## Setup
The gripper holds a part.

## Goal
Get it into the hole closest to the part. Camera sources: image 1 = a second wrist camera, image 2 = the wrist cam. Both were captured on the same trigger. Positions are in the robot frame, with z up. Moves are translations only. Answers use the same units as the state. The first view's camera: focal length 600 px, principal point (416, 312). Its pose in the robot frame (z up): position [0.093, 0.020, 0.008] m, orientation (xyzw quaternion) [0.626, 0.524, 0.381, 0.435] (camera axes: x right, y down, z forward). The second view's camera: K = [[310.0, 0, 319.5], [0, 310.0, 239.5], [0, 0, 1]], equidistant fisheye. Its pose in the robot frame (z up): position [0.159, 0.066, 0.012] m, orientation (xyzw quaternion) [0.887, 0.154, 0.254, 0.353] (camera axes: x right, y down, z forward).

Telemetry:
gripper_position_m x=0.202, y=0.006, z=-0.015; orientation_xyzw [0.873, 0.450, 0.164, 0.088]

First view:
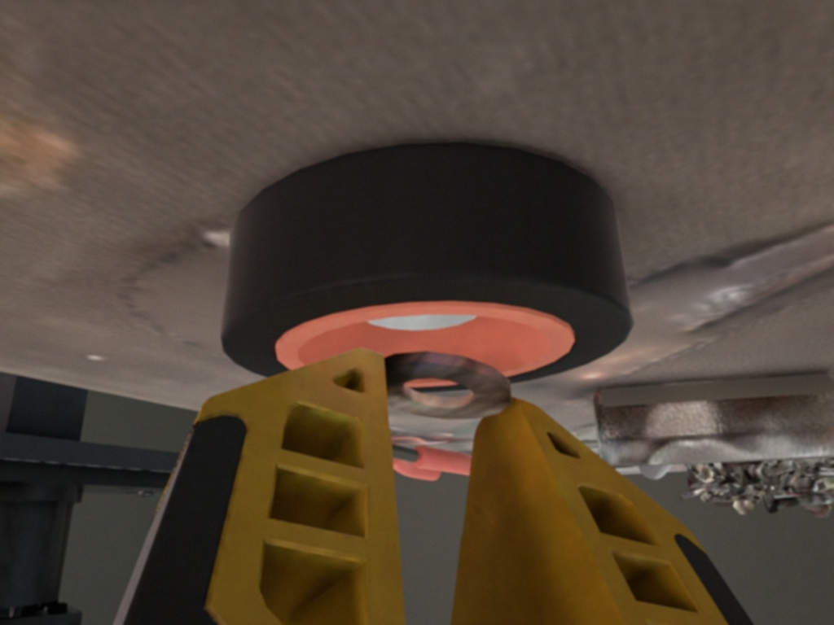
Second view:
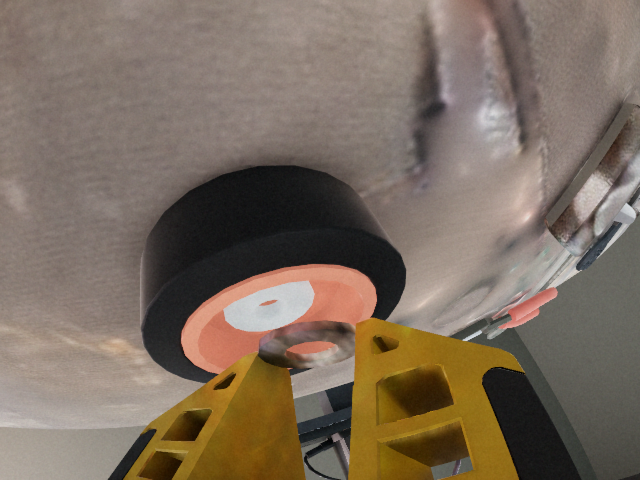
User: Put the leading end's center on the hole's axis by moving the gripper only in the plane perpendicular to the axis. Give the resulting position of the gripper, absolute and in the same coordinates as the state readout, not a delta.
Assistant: x=0.197, y=0.004, z=-0.015
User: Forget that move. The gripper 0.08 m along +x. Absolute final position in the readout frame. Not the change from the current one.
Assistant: x=0.282, y=0.006, z=-0.015
